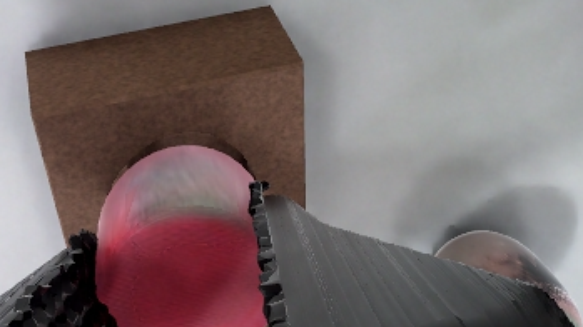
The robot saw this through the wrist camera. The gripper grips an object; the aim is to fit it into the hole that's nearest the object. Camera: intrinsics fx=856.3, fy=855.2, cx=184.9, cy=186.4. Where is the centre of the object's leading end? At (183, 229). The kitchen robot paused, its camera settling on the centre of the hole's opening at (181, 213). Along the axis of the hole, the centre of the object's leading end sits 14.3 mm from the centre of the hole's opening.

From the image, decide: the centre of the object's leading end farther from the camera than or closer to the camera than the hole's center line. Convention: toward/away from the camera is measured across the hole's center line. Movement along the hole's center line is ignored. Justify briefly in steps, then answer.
Leading end at (183, 229), hole at (181, 213)
Gap along the axis ≈ 14.3 mm
Pushed straight in, it lands at (167, 176)
Its miss has a component of 39.4 px closer to the camera
Scale that way ≈ 4.2 px/mm
Offset = 39.4 / 4.2 = 9.4 mm
So: Closer
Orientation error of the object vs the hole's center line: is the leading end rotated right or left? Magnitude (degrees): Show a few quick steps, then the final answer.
Leading end at (183, 229)
10 mm back along its center line: (188, 274)
If it were straight, that would be at (195, 271)
The difference has a component of 8.1 px left
At about 6.46 px/mm, that's 8.1 / 6.46 = 1.3 mm
Its back end leans asin(1.3 / 10) = 7° that way, so its leading end points right
So: Right, 7°
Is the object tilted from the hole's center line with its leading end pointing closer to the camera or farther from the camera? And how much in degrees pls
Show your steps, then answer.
If it were straight, the object would be seen about 43° from end-on
It's seen about 44° from end-on
Its back end leans 44 - 43 = 1° farther from the camera, so its leading end points closer to the camera
So: Closer, 1°
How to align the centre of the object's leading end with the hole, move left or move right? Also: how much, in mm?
Right, 0.5 mm
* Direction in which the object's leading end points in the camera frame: [-0.07, -0.65, 0.75]
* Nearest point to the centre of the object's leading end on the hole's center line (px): (197, 267)
